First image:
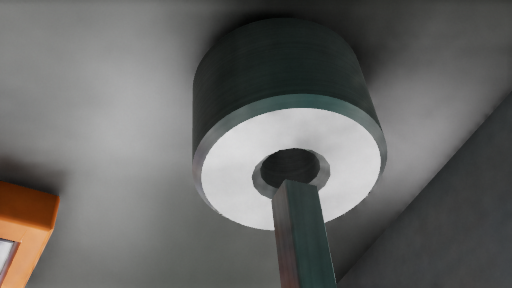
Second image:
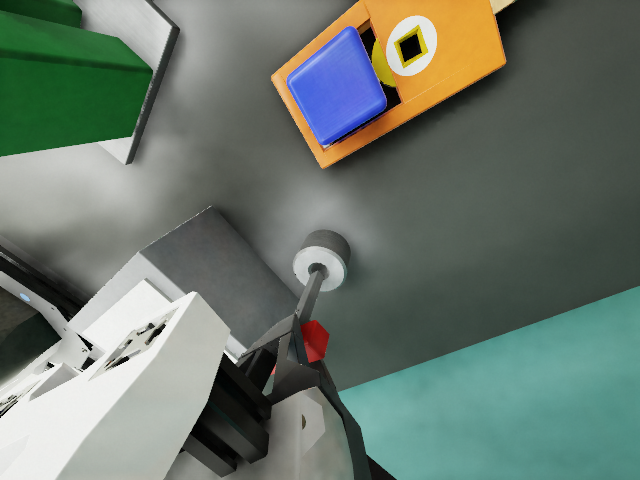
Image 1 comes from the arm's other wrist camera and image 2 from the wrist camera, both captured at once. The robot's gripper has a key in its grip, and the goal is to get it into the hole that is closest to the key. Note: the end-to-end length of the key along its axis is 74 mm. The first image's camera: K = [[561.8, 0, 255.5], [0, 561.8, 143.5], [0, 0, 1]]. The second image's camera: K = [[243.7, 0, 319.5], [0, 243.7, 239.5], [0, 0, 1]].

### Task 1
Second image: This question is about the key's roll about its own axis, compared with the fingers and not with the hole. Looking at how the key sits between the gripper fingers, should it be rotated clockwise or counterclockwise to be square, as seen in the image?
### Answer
Clockwise
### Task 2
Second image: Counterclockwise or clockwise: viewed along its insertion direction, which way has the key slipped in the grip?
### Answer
It has slipped counterclockwise in the grip.
